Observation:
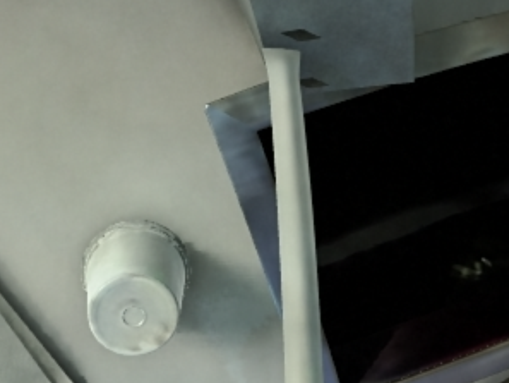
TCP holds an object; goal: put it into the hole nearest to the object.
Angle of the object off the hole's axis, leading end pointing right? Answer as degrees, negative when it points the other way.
1
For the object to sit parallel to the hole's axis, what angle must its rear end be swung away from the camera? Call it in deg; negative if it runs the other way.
0
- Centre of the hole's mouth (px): [301, 35]
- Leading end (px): [281, 49]
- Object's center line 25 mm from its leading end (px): [286, 104]
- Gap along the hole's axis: 6 mm
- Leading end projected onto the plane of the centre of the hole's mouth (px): [279, 37]
